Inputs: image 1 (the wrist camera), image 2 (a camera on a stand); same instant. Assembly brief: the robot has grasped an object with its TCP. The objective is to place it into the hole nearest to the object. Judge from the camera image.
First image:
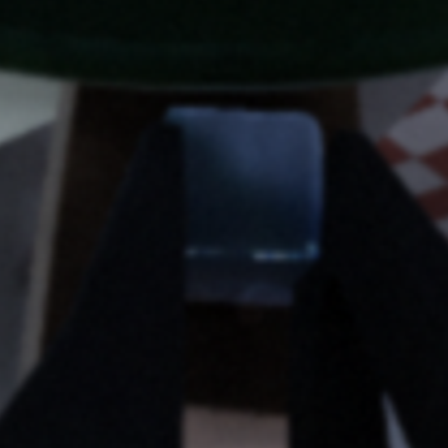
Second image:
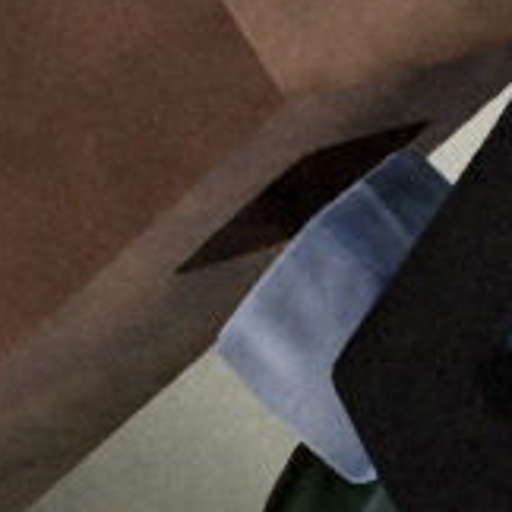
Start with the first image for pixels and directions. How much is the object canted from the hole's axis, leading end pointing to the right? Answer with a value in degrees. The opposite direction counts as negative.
13
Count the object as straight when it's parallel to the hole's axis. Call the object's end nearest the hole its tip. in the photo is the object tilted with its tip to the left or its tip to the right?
right
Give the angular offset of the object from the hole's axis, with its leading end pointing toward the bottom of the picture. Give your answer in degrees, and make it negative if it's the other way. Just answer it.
-6
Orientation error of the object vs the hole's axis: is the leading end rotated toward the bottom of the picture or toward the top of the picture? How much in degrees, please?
up, 6°
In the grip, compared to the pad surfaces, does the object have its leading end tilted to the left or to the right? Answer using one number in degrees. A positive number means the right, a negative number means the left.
8
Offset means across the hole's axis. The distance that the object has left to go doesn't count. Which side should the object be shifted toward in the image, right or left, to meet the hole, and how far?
Left, 3 mm
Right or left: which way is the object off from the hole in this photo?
It's off to the right.
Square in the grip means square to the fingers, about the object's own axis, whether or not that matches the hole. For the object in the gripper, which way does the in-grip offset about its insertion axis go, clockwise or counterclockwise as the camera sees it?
counterclockwise
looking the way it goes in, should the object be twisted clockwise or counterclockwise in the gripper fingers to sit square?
clockwise
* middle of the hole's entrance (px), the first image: (194, 242)
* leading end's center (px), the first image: (227, 235)
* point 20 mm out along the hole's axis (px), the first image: (246, 169)
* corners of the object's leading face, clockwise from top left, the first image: (157, 164), (301, 173), (302, 308), (148, 300)
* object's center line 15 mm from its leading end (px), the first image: (238, 189)
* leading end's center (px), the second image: (303, 239)
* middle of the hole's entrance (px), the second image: (303, 196)
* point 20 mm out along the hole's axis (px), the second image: (430, 396)
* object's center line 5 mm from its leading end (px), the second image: (346, 282)
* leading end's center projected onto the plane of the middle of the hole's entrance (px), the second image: (280, 203)
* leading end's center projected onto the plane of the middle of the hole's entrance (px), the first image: (218, 246)
